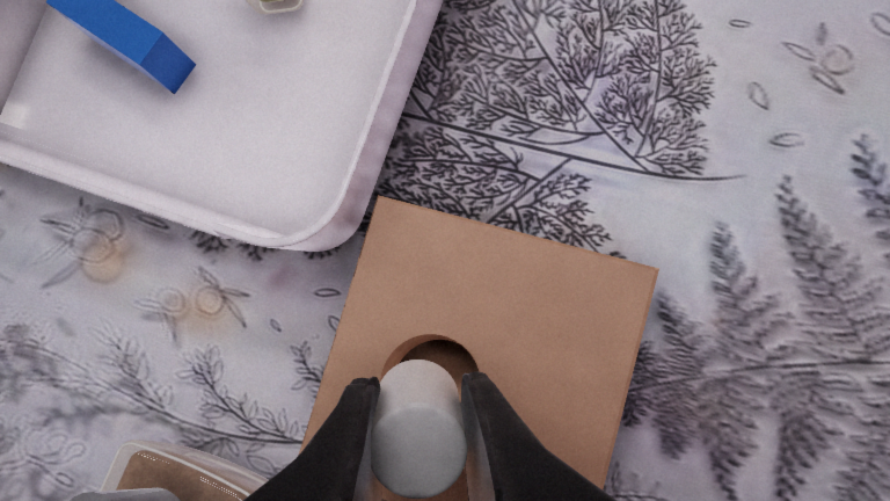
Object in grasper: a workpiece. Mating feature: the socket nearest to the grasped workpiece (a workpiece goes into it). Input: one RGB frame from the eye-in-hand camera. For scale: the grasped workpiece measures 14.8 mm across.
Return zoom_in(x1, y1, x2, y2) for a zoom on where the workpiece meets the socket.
zoom_in(320, 291, 530, 501)
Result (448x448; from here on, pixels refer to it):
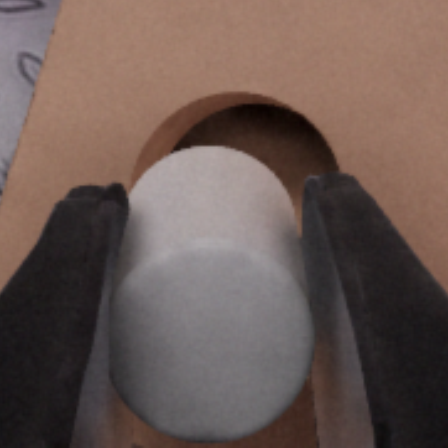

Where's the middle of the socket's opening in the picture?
x=235, y=200

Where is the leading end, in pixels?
x=208, y=231

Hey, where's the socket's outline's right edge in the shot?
x=344, y=200

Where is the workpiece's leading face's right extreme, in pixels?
x=296, y=227

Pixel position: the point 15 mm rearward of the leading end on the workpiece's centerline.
x=208, y=285

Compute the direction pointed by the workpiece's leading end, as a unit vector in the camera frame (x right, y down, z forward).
[-0.03, -0.10, 0.99]

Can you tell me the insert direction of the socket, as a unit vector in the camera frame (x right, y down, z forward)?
[0.12, 0.17, 0.98]

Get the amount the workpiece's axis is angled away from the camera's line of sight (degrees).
16

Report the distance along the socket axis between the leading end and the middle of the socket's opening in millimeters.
Hard to tell from nearly end-on: probably 8 to 27 mm. A side view would settle it.

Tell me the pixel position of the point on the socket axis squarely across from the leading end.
x=208, y=196

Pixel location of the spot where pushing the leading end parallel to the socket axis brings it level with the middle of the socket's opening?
x=236, y=232

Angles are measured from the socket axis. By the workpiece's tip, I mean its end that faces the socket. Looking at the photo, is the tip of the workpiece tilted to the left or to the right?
To the left.

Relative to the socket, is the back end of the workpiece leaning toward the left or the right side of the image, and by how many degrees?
Toward the right side, 8 degrees

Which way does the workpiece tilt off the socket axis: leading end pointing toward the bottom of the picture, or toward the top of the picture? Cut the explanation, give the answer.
up

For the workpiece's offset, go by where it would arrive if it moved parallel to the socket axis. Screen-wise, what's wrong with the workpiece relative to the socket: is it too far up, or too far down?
It's too far down on the screen.

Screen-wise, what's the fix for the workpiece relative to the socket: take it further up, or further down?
Take it further up on the screen.
